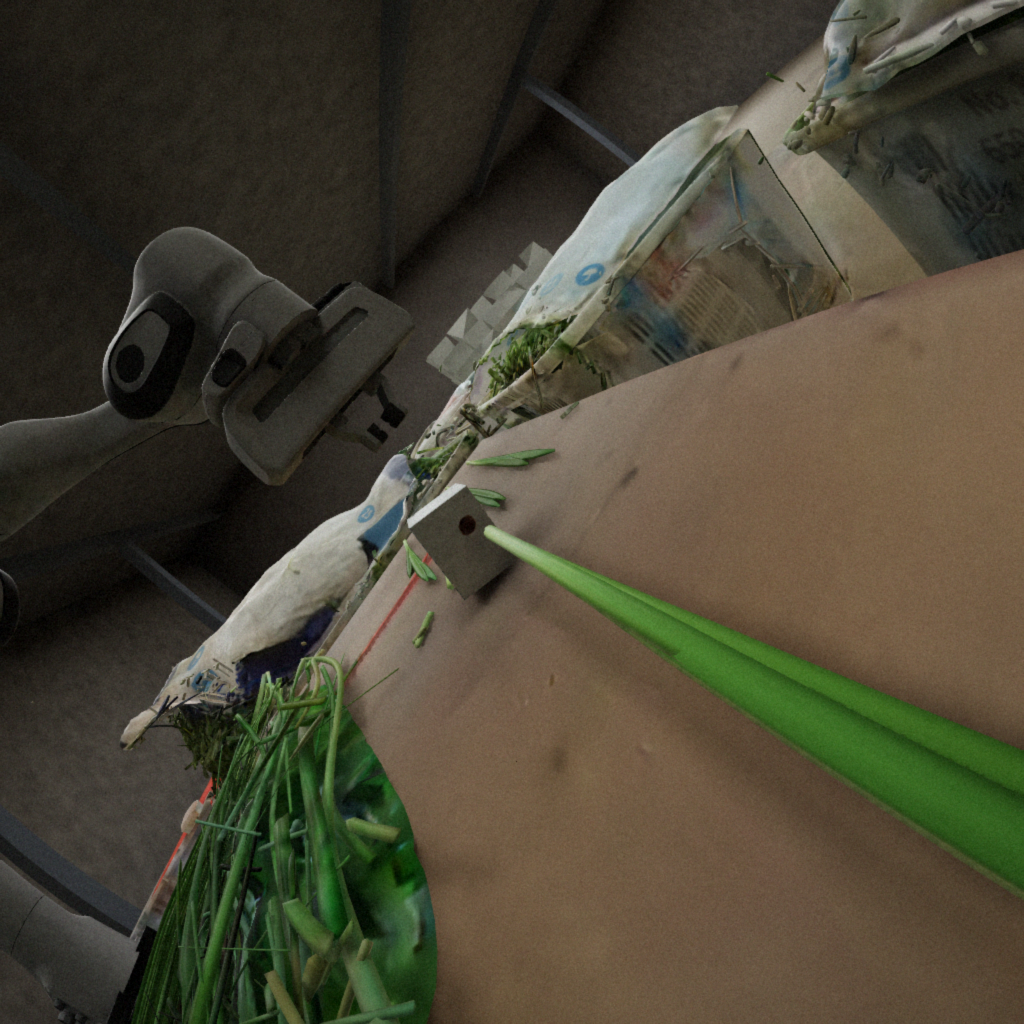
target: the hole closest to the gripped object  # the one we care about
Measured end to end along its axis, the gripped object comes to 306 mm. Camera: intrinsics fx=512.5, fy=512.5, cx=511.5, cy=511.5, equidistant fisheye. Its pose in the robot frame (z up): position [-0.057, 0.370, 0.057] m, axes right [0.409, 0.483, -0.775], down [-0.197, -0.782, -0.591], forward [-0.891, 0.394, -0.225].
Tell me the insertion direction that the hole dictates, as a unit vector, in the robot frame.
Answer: [-0.94, 0.33, 0.00]
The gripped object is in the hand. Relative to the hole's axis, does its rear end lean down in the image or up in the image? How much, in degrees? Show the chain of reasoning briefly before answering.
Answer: Leading end at (489, 531)
50 mm back along its center line: (529, 554)
If it were straight, that would be at (525, 554)
The difference has a component of 0.1 px down in the image
At about 4.02 px/mm, that's 0.1 / 4.02 = 0.0 mm
Its rear end leans asin(0.0 / 50) = 0° that way
=> 0 degrees
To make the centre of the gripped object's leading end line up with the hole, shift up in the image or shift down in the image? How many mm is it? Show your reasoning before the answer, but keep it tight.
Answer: Leading end at (489, 531), hole at (467, 525)
Gap along the axis ≈ 13.4 mm
Pushed straight in, it lands at (482, 527)
Its miss has a component of 2.3 px down in the image
Scale that way ≈ 2.73 px/mm
Offset = 2.3 / 2.73 = 0.8 mm
=> 0.8 mm up
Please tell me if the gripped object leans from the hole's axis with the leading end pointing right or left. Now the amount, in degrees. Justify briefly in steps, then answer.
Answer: Leading end at (489, 531)
50 mm back along its center line: (529, 554)
If it were straight, that would be at (525, 554)
The difference has a component of 3.7 px right
At about 3.94 px/mm, that's 3.7 / 3.94 = 0.9 mm
Its rear end leans asin(0.9 / 50) = 1° that way, so its leading end points left
=> 1 degree left
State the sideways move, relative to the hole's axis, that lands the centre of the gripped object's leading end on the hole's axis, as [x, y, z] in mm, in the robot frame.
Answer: [-0.9, -2.6, 5.0]
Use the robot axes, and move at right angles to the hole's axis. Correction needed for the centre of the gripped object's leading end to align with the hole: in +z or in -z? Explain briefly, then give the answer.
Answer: Move right ≈ -5.6 mm, along [0.20, 0.57, -0.79]
Move down in the image ≈ -0.8 mm, along [-0.27, -0.75, -0.61]
z: -5.6 × -0.79 + -0.8 × -0.61 = 4.9 mm
=> +z
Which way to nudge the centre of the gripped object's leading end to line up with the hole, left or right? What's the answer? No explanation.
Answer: Left
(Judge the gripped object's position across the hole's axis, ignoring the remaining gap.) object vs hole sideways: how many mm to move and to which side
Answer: 5.6 mm, left
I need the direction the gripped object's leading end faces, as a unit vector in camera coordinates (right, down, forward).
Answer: [-0.24, -0.08, 0.97]
